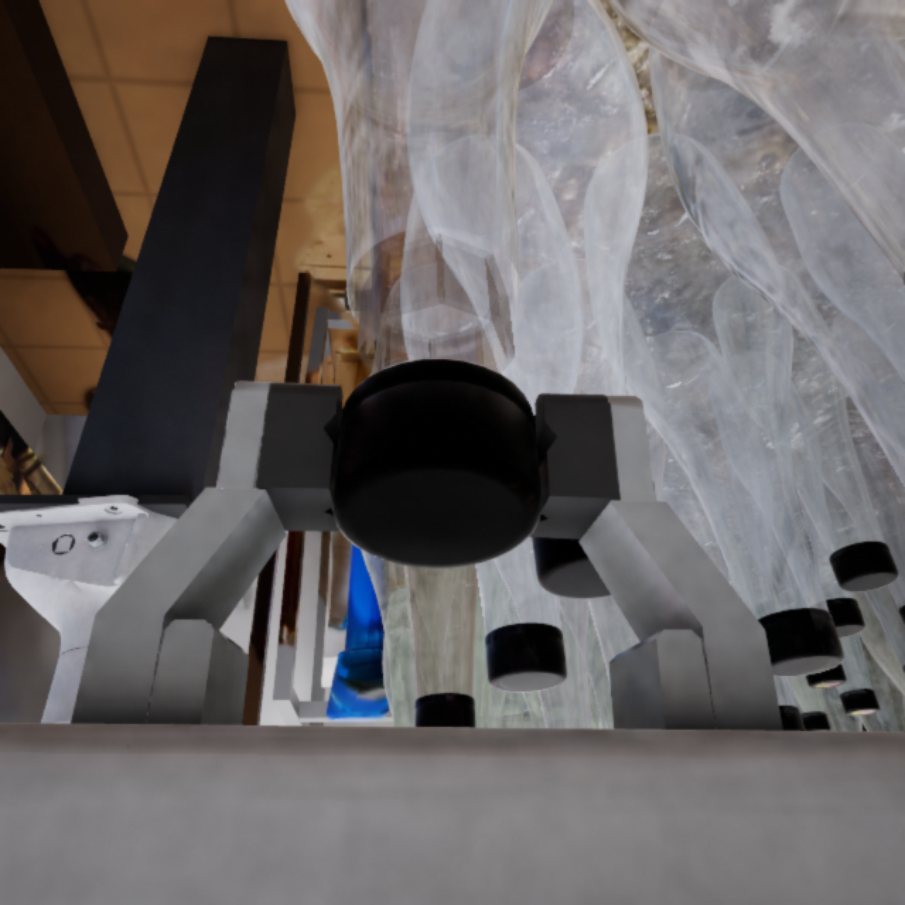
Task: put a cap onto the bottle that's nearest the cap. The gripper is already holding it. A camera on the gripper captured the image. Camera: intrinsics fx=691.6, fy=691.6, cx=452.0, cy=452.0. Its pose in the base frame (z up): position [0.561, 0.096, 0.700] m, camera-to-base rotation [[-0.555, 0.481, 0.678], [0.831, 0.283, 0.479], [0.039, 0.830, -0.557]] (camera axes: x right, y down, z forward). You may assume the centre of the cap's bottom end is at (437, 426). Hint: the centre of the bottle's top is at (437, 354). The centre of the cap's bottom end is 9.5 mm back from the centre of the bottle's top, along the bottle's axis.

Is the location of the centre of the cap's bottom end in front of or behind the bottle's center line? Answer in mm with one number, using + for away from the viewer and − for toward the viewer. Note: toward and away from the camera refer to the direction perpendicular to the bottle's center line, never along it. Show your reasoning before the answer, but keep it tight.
Leading end at (437, 426), bottle at (437, 354)
Gap along the axis ≈ 9.5 mm
Pushed straight on, it lands at (436, 379)
Its miss has a component of 24.8 px away from the viewer
Scale that way ≈ 4.1 px/mm
Offset = 24.8 / 4.1 = 6.0 mm
Answer: 6.0
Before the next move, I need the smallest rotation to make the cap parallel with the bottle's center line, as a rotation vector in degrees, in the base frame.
[-4, 3, 0]
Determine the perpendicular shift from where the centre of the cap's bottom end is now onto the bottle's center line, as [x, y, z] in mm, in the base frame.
[-5.2, -3.1, 0.0]
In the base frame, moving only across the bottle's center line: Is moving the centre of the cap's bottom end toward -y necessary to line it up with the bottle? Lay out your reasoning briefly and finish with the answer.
Move to the right ≈ 0.3 mm, along [-0.56, 0.83, 0.00]
Move away from the viewer ≈ -6.1 mm, along [0.83, 0.56, 0.00]
y: 0.3 × 0.83 + -6.1 × 0.56 = -3.2 mm
Answer: yes
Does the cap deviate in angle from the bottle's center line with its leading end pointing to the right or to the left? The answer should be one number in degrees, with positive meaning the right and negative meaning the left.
2
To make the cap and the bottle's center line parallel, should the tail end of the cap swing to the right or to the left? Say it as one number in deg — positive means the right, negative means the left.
2
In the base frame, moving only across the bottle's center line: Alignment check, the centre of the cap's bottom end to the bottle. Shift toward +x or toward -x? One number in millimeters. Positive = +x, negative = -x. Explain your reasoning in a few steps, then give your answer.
Move to the right ≈ 0.3 mm, along [-0.56, 0.83, 0.00]
Move away from the viewer ≈ -6.1 mm, along [0.83, 0.56, 0.00]
x: 0.3 × -0.56 + -6.1 × 0.83 = -5.2 mm
Answer: -5.2
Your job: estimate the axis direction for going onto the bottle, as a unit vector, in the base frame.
[0.00, 0.00, -1.00]
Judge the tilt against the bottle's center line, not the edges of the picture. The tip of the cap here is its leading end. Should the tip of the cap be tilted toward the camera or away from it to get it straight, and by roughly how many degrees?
Toward the camera, 4°
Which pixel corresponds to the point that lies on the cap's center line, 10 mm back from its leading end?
(437, 478)
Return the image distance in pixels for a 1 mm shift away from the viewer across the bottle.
4.3
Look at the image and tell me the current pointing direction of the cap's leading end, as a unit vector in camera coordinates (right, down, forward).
[-0.01, -0.79, 0.62]
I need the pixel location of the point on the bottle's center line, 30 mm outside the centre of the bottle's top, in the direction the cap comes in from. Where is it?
(443, 524)
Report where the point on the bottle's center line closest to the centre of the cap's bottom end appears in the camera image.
(438, 402)
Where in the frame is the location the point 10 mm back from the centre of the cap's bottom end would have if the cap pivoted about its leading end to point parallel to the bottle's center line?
(439, 480)
